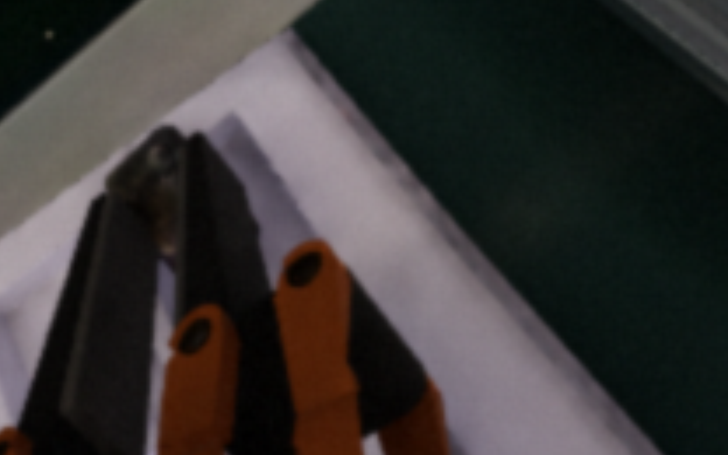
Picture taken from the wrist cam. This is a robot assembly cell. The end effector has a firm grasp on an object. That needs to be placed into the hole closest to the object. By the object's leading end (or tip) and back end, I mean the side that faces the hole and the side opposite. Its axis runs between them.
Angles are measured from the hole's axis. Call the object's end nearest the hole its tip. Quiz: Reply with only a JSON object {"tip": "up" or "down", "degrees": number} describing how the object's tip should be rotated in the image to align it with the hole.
{"tip": "down", "degrees": 17.4}
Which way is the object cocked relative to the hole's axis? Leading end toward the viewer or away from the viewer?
Away
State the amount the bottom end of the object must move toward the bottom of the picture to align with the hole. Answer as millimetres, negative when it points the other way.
6.6
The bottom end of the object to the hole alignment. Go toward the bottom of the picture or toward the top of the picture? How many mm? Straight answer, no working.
Down, 6.6 mm
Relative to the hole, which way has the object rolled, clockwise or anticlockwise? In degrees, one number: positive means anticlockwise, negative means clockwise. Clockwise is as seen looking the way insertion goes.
4.0
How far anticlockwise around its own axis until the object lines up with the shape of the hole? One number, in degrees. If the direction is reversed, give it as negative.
-4.0
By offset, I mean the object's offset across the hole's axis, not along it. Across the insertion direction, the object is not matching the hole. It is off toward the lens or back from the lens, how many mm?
Back from the lens, 7.2 mm.
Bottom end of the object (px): (181, 206)
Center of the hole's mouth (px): (219, 238)
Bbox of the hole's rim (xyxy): [111, 108, 346, 387]
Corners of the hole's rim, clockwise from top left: (111, 205), (234, 108), (346, 277), (202, 387)
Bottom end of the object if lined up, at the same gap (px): (201, 236)
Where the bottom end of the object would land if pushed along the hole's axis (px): (200, 210)
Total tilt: 21.3°
